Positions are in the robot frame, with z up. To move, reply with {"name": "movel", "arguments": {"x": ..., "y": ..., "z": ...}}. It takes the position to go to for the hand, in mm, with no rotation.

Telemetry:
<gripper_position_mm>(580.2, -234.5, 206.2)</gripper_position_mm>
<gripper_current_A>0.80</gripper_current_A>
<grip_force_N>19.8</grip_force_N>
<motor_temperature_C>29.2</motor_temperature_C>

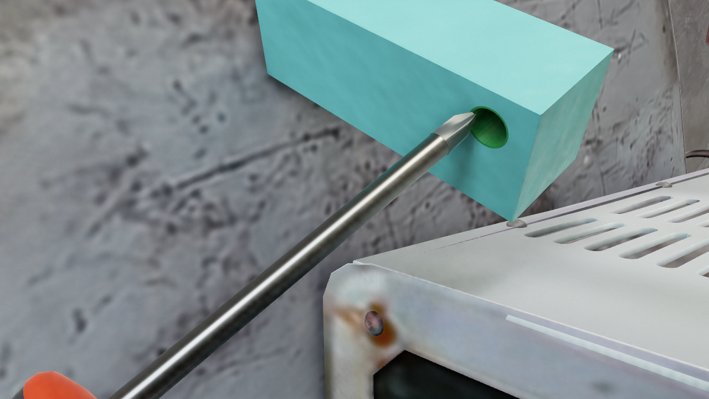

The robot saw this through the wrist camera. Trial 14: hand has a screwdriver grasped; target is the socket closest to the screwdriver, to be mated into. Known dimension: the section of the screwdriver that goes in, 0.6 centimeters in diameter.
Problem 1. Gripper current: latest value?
0.80 A
